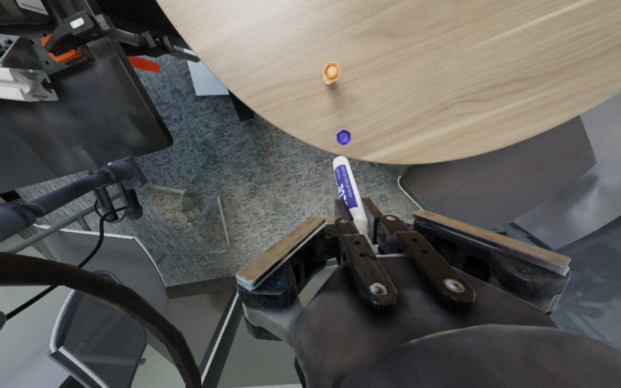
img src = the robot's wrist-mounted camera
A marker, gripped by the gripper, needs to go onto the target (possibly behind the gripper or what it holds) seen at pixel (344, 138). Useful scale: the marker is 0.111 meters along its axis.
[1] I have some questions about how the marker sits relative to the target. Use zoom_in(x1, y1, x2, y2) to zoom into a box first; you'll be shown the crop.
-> zoom_in(290, 110, 390, 210)
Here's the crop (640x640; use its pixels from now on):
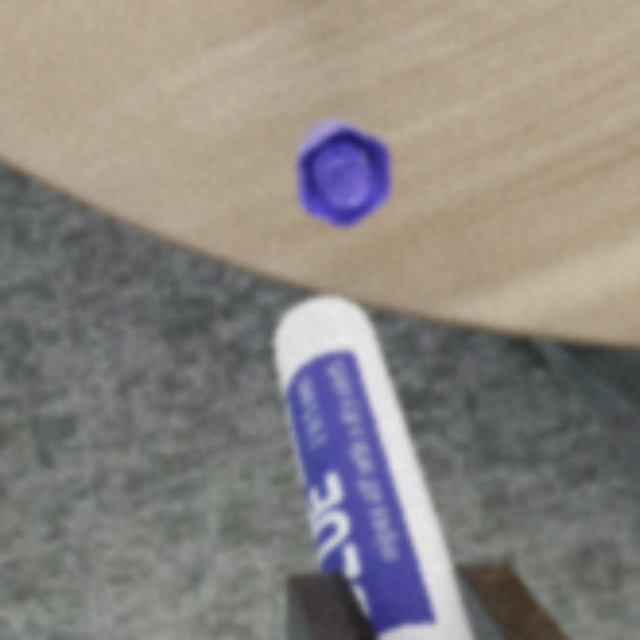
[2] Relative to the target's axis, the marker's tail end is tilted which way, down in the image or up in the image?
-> Down
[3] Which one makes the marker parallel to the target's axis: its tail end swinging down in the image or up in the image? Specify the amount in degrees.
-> 13 deg up
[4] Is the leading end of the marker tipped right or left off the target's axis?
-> Left
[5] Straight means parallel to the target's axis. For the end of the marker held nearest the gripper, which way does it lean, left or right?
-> right
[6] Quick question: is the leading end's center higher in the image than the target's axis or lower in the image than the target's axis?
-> Lower
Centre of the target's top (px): x=347, y=184
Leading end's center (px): x=322, y=339
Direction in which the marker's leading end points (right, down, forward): [-0.03, -0.65, 0.76]
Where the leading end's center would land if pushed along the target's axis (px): x=306, y=278
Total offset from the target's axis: 20.1 mm
